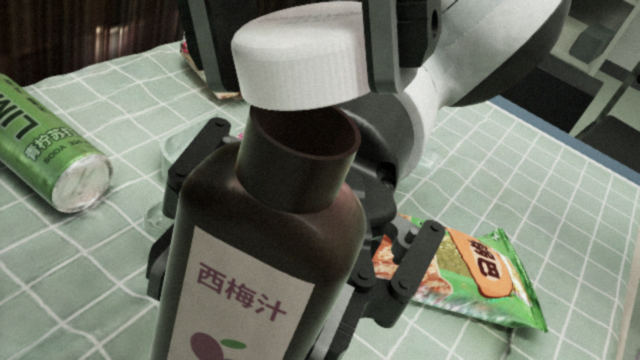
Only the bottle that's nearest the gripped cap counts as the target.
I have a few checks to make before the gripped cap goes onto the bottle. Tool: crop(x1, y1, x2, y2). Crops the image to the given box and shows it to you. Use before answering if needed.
crop(180, 0, 470, 290)
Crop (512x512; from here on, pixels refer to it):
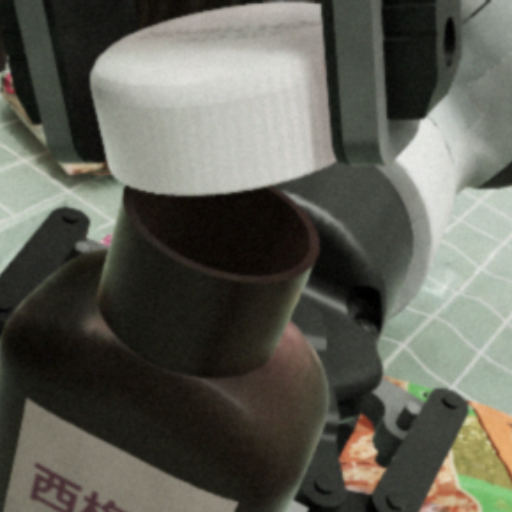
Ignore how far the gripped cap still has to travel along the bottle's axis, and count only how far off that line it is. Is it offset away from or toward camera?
Toward
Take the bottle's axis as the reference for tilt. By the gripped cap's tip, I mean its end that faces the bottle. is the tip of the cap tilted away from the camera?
no
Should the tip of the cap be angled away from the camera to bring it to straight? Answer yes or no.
yes
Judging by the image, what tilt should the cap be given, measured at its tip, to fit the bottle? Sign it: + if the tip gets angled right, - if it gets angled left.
-27°
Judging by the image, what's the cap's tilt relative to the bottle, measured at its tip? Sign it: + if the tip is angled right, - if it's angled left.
27°
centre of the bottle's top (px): (223, 216)
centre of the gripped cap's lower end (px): (240, 140)
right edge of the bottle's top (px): (320, 250)
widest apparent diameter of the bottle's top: 204 px
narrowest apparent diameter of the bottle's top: 109 px
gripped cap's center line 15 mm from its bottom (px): (223, 45)
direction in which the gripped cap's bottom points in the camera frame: [0.16, 0.85, 0.50]
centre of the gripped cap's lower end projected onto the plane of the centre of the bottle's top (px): (213, 221)
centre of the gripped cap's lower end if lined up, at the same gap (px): (250, 136)
